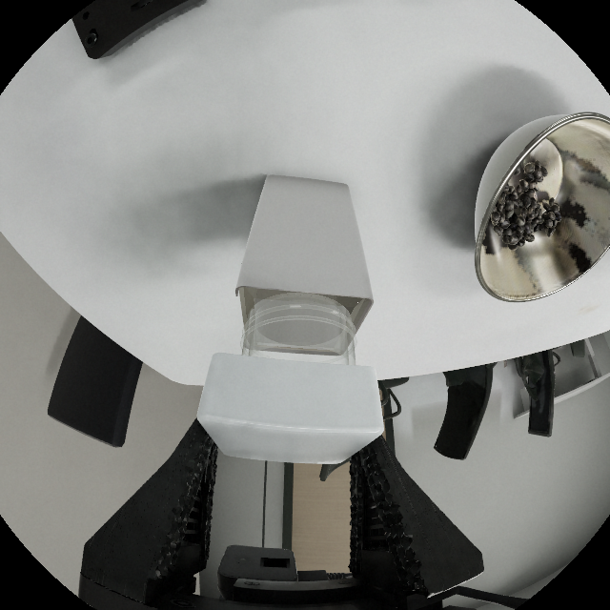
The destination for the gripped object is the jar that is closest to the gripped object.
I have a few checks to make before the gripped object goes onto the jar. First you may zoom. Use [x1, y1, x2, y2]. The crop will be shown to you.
[190, 260, 440, 510]
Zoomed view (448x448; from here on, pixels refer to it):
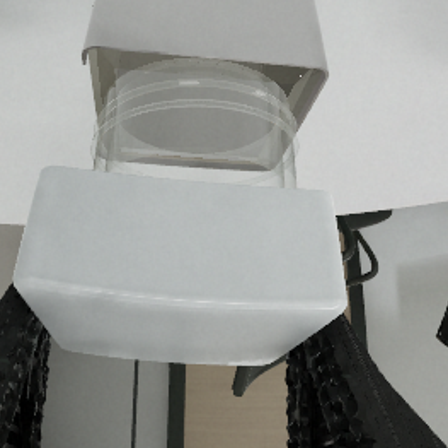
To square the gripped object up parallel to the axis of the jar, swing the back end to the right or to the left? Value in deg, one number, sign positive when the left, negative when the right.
-1
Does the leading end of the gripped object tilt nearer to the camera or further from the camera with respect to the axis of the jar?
further
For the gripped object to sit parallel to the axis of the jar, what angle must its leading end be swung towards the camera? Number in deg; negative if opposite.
9
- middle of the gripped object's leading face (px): (178, 244)
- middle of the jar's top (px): (193, 193)
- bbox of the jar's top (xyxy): [91, 147, 295, 224]
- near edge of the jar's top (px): (197, 146)
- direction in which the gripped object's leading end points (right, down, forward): [0.02, -0.71, 0.71]
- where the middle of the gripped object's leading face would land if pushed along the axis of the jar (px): (180, 193)
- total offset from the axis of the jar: 3.5 mm
